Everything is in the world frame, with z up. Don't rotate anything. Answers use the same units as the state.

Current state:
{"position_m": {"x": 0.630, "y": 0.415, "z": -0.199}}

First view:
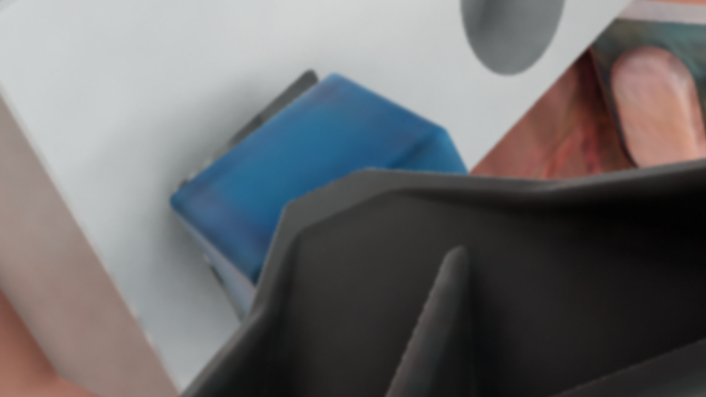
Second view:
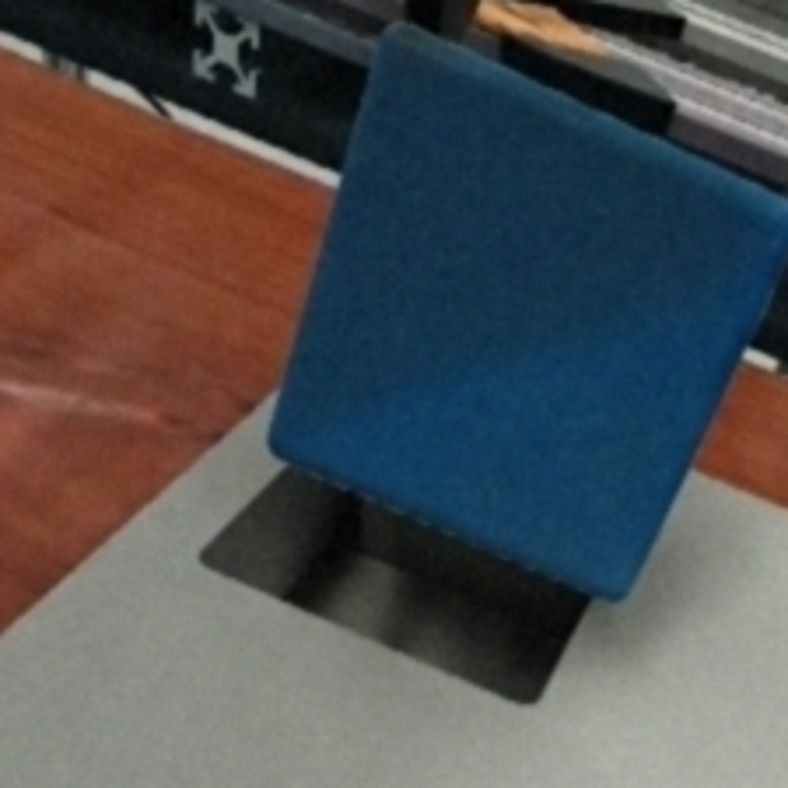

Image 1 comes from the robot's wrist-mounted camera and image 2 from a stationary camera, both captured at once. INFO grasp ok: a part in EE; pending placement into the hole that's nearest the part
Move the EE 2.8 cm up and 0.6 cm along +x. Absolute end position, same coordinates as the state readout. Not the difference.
{"x": 0.636, "y": 0.415, "z": -0.171}
